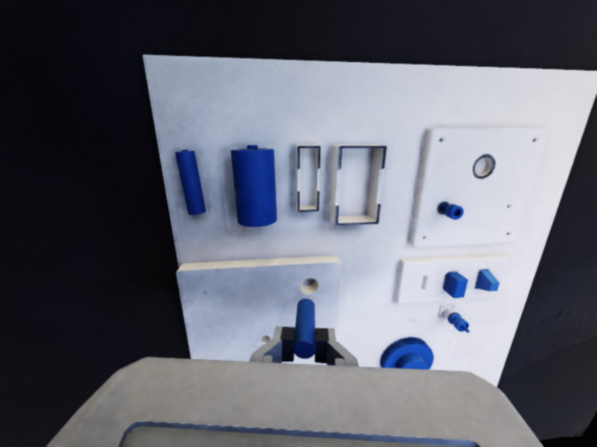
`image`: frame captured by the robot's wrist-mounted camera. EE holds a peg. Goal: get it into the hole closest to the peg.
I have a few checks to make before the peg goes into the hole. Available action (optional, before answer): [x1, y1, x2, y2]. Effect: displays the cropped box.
[240, 240, 360, 360]
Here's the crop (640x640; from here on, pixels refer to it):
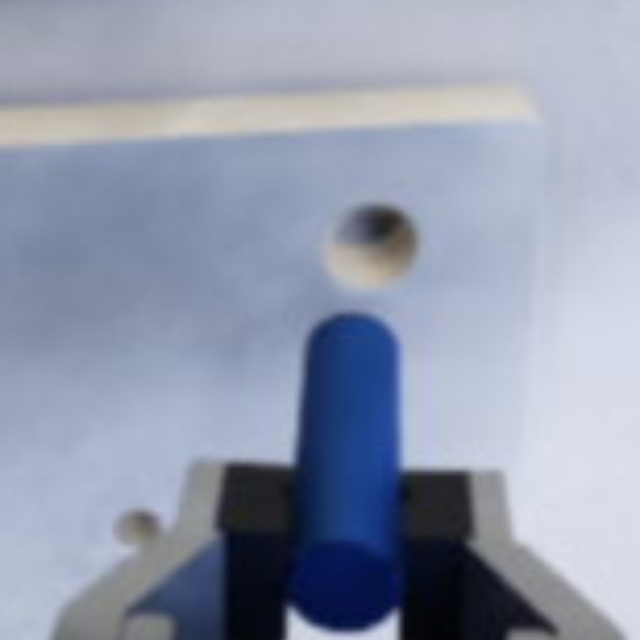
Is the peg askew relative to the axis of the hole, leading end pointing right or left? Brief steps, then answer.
Leading end at (352, 351)
30 mm back along its center line: (347, 483)
If it were straight, that would be at (382, 480)
The difference has a component of 35.0 px left
At about 6.97 px/mm, that's 35.0 / 6.97 = 5.0 mm
Its tail end leans asin(5.0 / 30) = 10° that way, so its leading end points right
Answer: Right
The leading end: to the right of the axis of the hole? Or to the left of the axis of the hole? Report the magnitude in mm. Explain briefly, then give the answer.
Leading end at (352, 351), hole at (370, 247)
Gap along the axis ≈ 21.6 mm
Pushed straight in, it lands at (335, 276)
Its miss has a component of 41.3 px left
Scale that way ≈ 5.57 px/mm
Offset = 41.3 / 5.57 = 7.4 mm
Answer: 7.4 mm left
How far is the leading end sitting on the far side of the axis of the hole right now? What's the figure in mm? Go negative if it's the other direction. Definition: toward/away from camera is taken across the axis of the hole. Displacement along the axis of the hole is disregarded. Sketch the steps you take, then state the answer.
Leading end at (352, 351), hole at (370, 247)
Gap along the axis ≈ 21.6 mm
Pushed straight in, it lands at (335, 276)
Its miss has a component of 19.3 px to the far side
Scale that way ≈ 4.73 px/mm
Offset = 19.3 / 4.73 = 4.1 mm
Answer: 4.1
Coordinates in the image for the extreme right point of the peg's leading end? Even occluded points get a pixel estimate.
(399, 343)
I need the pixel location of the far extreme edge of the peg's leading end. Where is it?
(362, 389)
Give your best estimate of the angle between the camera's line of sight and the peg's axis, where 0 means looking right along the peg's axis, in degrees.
37
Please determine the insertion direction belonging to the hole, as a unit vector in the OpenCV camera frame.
[-0.12, -0.32, 0.94]
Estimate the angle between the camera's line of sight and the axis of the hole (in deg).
34
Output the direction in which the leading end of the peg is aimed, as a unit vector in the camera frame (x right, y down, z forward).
[0.05, -0.33, 0.94]
